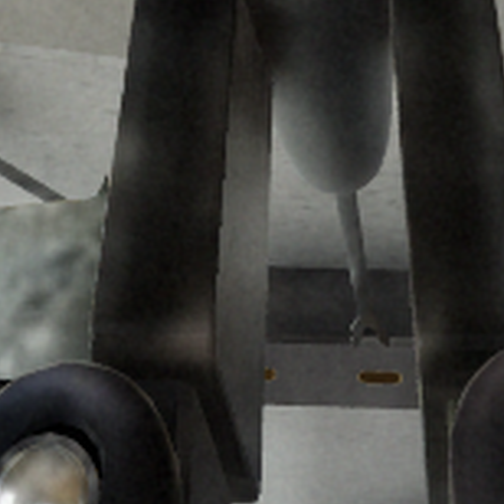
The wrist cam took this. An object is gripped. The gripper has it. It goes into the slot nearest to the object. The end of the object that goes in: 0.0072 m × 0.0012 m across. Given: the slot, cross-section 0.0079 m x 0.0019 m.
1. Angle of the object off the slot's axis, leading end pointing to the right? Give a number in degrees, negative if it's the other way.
0.9

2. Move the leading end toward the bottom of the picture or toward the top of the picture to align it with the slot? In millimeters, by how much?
7 mm down

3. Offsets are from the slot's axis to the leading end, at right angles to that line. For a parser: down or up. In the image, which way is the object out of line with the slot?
up

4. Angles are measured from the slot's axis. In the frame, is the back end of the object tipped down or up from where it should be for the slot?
up

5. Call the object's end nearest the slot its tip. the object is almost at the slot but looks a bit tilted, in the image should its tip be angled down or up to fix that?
its tip should be angled up.

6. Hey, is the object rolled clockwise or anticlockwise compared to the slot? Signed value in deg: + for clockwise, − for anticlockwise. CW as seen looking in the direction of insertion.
-2.4

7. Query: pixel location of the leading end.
(371, 344)

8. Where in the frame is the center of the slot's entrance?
(379, 377)

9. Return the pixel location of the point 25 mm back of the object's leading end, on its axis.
(367, 324)

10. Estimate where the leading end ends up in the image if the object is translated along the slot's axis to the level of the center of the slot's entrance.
(371, 339)
